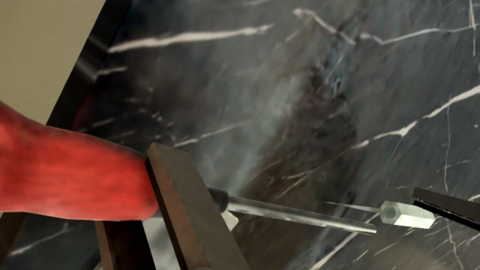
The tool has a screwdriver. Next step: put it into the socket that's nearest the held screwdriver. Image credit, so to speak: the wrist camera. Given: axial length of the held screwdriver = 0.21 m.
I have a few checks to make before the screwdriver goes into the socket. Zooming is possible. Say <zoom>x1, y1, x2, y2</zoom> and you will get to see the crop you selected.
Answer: <zoom>330, 170, 430, 270</zoom>
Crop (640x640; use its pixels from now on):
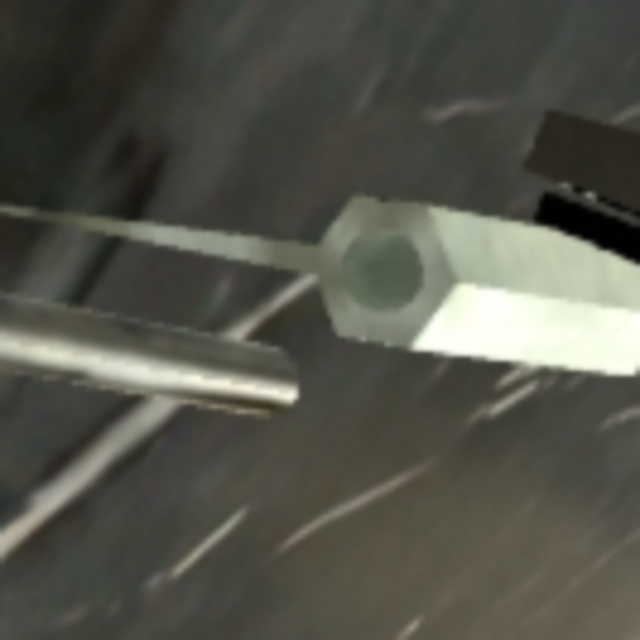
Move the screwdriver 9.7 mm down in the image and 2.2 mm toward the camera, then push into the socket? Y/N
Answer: No. That move goes the wrong way. Tilt the screwdriver's back end 3 deg down in the image and 3 deg toward the camera, pivoting on its leading end. Shift the screwdriver 9.7 mm up in the image and 2.2 mm toward the camera. Then push it straight in.
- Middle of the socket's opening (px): (381, 270)
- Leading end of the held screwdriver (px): (273, 382)
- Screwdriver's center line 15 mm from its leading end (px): (161, 361)
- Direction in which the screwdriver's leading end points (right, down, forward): [0.74, 0.24, 0.63]
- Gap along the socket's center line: 11.3 mm
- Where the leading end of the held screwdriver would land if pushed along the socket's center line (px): (346, 389)
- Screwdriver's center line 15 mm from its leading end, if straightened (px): (168, 371)
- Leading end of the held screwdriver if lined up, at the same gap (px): (309, 259)
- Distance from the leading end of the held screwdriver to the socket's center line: 9.9 mm
